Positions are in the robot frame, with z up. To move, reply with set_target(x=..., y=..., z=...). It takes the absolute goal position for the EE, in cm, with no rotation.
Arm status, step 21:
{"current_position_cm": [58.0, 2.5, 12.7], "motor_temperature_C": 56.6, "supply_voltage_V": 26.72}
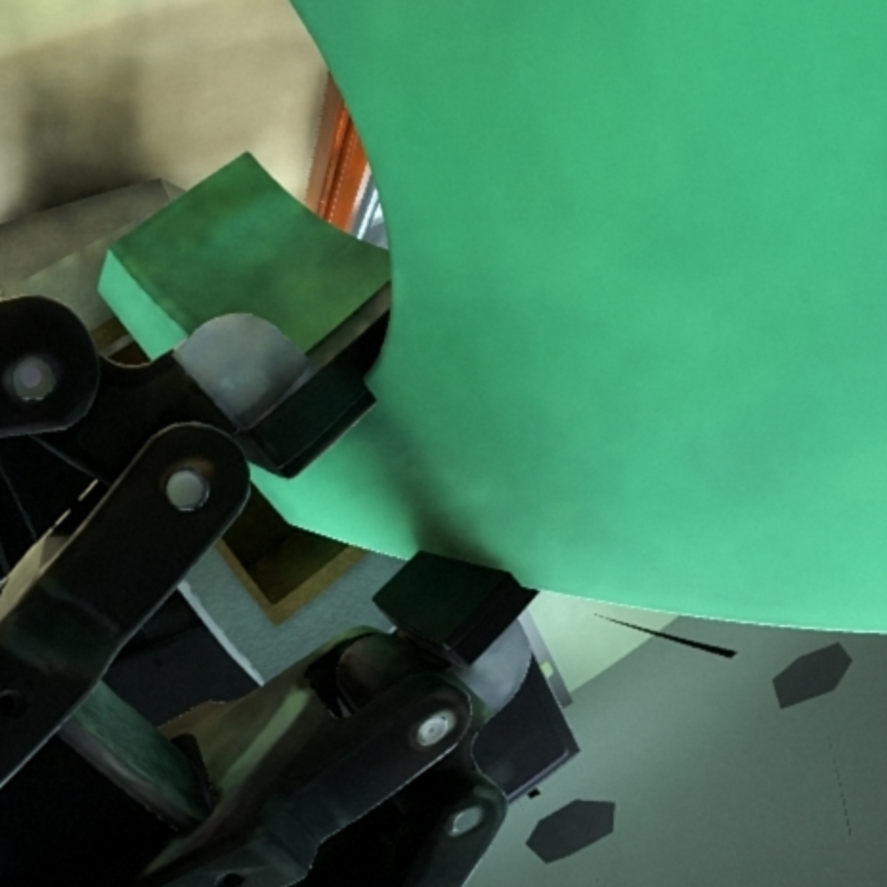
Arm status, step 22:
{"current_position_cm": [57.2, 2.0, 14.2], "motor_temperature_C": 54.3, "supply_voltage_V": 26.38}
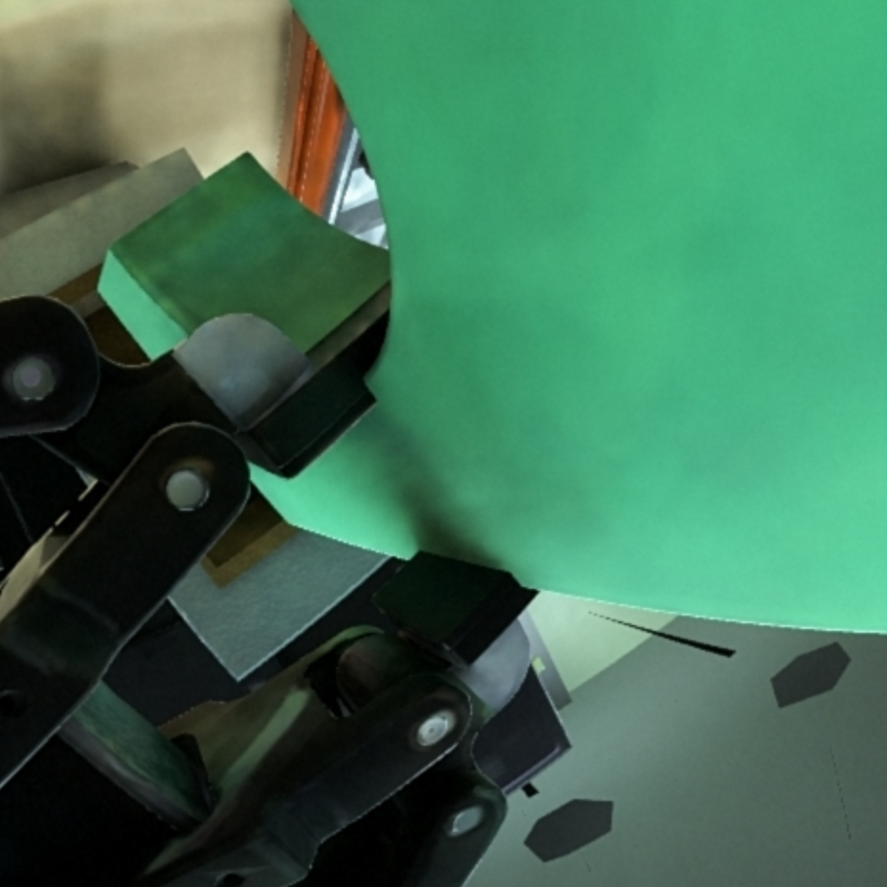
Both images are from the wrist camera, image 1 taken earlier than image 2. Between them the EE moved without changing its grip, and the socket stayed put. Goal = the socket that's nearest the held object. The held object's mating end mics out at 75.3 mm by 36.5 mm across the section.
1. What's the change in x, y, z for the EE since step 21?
[-0.8, -0.5, 1.5]

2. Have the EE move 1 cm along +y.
set_target(x=57.2, y=3.0, z=14.2)
